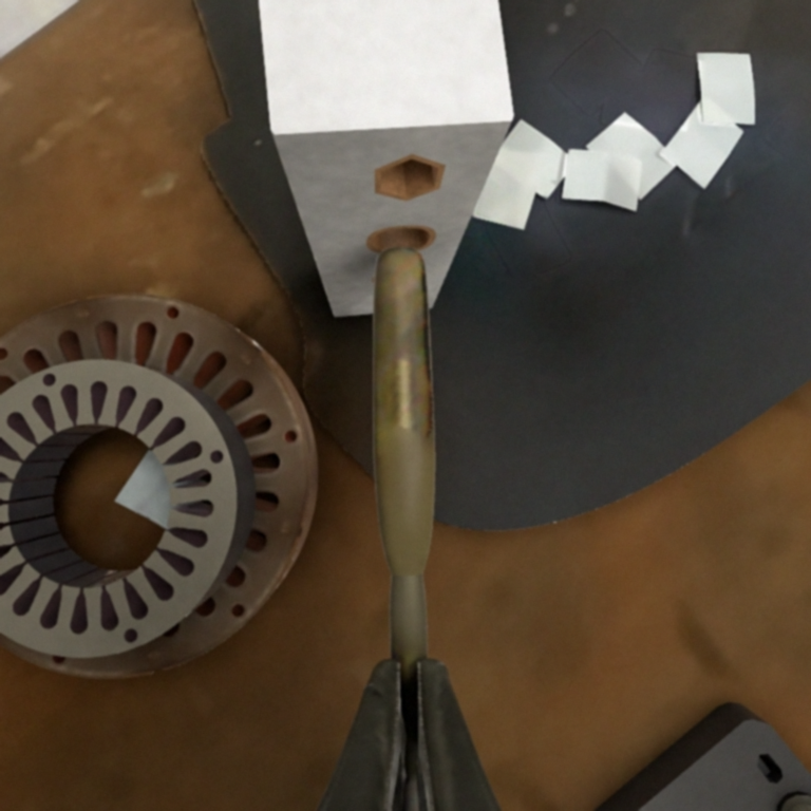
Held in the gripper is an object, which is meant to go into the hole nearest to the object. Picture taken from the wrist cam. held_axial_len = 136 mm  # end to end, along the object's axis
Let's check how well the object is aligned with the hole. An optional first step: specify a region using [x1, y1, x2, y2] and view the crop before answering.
[220, 170, 530, 480]
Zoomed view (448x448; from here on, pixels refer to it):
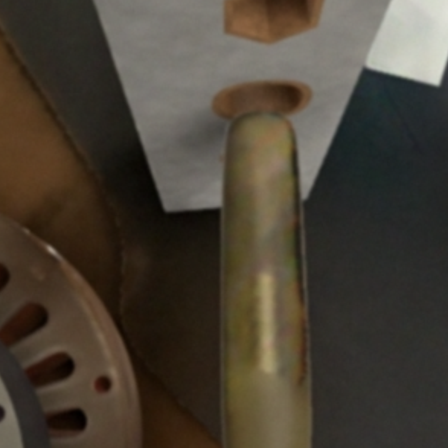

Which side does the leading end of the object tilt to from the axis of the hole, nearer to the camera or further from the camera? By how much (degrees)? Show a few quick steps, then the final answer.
If it were straight, the object would be seen about 67° from end-on
It's seen about 62° from end-on
Its rear end leans 67 - 62 = 5° nearer to the camera, so its leading end points further from the camera
Answer: 5° further

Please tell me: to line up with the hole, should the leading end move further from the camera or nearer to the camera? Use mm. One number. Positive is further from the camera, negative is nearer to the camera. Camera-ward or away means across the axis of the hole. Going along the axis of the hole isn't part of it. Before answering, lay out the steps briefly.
Leading end at (259, 121), hole at (261, 101)
Gap along the axis ≈ 4.1 mm
Pushed straight in, it lands at (257, 97)
Its miss has a component of 4.5 px nearer to the camera
Scale that way ≈ 2.69 px/mm
Offset = 4.5 / 2.69 = 1.7 mm
Answer: 1.7

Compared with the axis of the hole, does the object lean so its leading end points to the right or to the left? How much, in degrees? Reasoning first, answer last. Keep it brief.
Leading end at (259, 121)
50 mm back along its center line: (265, 428)
If it were straight, that would be at (294, 425)
The difference has a component of 27.6 px to the left
At about 6.42 px/mm, that's 27.6 / 6.42 = 4.3 mm
Its rear end leans asin(4.3 / 50) = 5° that way, so its leading end points to the right
Answer: 5° right

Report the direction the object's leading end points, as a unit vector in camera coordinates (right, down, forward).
[-0.02, -0.99, 0.16]

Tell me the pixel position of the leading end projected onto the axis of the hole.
(264, 125)

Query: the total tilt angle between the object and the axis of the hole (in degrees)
7
